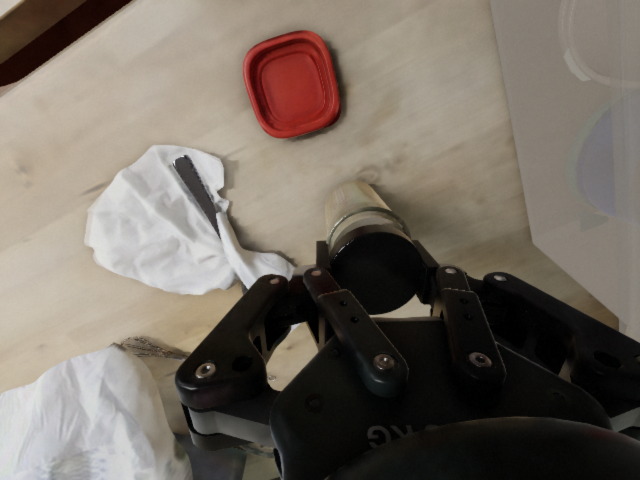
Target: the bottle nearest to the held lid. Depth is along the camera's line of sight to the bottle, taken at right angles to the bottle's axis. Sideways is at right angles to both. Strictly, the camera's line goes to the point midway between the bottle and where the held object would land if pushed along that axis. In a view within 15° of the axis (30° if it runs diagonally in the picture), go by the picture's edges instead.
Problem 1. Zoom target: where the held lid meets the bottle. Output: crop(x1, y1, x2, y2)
crop(290, 170, 450, 330)
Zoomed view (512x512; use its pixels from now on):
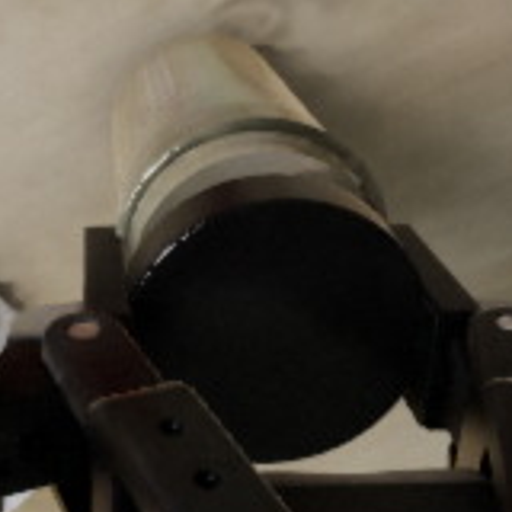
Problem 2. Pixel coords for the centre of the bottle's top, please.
(260, 273)
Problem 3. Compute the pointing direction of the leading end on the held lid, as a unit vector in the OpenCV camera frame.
[-0.01, -0.40, 0.92]
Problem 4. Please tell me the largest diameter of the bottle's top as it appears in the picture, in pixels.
261 px
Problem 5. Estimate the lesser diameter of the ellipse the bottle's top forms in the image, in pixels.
227 px
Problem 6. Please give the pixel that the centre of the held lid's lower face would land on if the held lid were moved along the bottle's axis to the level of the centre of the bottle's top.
(259, 298)
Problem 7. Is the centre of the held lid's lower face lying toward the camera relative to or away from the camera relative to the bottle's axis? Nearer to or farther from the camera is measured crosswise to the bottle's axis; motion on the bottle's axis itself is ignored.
Away
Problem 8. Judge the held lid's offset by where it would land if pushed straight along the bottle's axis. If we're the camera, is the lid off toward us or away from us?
away from us
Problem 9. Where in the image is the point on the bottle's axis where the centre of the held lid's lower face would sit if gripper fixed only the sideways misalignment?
(264, 282)
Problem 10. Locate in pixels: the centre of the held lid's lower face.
(262, 308)
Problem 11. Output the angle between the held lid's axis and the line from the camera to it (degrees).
31.0°
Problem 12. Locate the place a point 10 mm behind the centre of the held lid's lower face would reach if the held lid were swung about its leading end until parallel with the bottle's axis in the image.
(274, 337)
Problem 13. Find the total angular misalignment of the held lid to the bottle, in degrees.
0.7°
